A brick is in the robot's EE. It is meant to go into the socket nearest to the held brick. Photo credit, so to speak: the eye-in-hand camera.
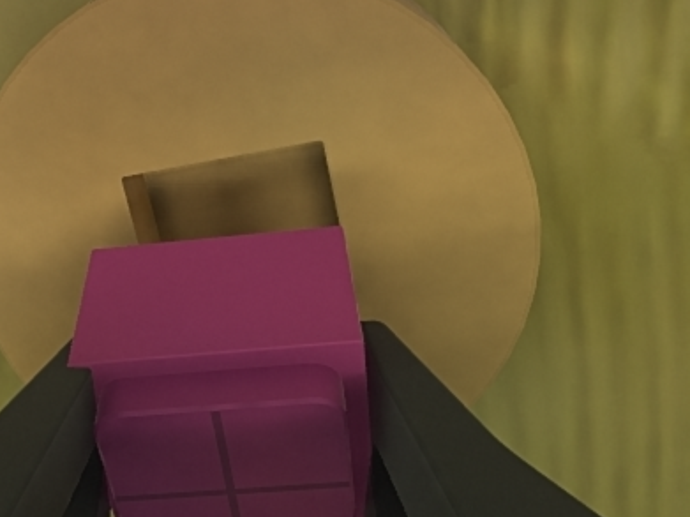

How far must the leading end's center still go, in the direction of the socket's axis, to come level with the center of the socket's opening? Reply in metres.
0.0251 m
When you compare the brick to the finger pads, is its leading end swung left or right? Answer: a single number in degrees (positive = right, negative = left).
-0.1
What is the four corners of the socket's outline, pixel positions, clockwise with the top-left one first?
x=120, y=177, x=322, y=139, x=360, y=326, x=168, y=355
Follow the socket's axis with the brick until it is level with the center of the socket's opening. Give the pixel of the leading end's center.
x=242, y=250
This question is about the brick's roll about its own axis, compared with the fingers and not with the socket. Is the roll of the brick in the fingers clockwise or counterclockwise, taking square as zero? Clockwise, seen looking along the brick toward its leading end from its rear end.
counterclockwise
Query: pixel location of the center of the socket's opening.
x=241, y=252
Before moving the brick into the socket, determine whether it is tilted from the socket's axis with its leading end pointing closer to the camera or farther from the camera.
closer
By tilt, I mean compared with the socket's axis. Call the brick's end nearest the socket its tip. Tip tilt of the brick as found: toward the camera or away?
As found, the tip is tilted 14.3° toward the camera.
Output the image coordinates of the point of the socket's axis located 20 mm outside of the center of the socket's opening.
x=233, y=314
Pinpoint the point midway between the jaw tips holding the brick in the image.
x=235, y=358
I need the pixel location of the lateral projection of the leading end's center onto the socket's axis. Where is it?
x=230, y=333
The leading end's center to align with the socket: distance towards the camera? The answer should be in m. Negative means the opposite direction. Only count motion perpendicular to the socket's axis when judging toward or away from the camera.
-0.0004
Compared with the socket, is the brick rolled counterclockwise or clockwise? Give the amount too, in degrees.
clockwise, 5.7°
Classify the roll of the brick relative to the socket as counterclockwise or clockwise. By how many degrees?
clockwise, 5.7°
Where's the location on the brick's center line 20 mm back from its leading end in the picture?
x=231, y=458
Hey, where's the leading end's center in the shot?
x=231, y=330
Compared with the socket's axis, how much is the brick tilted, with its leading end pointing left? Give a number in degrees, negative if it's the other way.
5.6
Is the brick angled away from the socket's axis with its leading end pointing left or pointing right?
left
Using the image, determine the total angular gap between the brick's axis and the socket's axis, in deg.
15.3°
